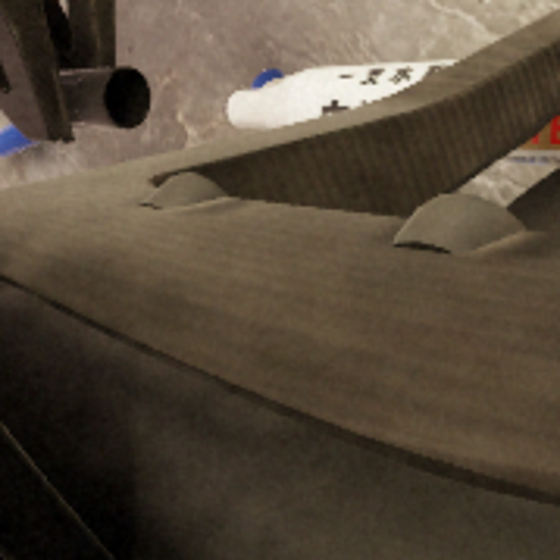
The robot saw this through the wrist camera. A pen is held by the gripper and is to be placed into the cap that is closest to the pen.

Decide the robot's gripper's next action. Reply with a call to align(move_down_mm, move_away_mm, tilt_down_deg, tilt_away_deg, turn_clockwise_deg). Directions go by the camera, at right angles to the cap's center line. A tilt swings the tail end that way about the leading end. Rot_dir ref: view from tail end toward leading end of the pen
align(-2.5, 2.9, 0, 7, 0)
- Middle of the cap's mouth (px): [127, 97]
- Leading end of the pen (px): [224, 109]
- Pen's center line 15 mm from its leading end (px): [278, 109]
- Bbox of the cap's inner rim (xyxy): [105, 70, 148, 125]
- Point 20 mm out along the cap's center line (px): [189, 96]
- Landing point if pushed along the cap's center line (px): [117, 109]
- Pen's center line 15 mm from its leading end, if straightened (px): [286, 108]
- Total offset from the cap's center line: 3.8 mm
